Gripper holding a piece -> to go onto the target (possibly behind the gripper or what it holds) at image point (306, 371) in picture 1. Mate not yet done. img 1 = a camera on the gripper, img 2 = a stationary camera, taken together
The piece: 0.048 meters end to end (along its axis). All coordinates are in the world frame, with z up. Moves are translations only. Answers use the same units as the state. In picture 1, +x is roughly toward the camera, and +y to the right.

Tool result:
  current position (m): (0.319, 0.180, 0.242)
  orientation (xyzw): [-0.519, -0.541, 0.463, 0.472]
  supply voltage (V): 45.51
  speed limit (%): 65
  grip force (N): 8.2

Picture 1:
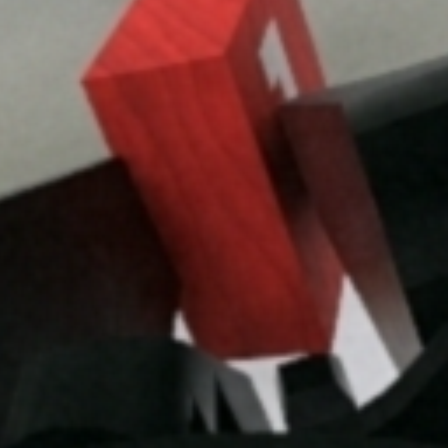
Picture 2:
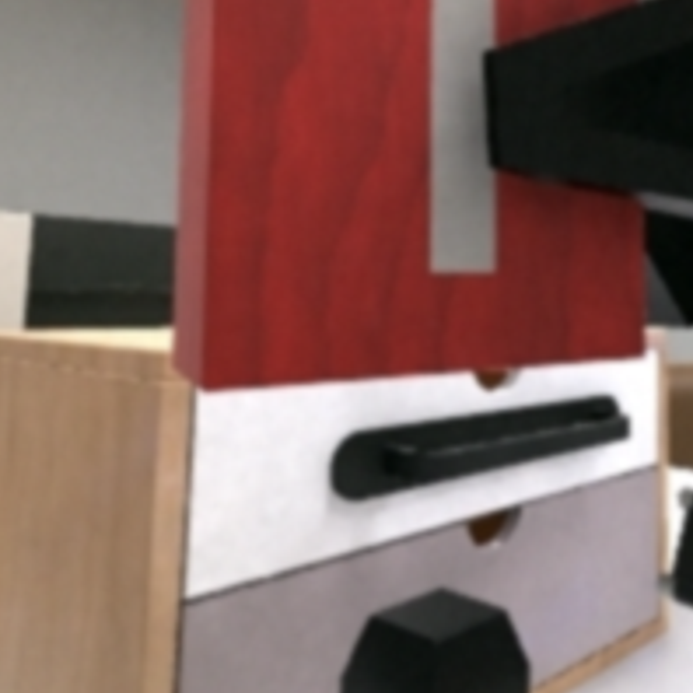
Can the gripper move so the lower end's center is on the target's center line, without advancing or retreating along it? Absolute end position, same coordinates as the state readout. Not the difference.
(0.319, 0.177, 0.242)
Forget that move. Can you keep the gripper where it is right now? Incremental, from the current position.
(0.000, 0.000, 0.000)
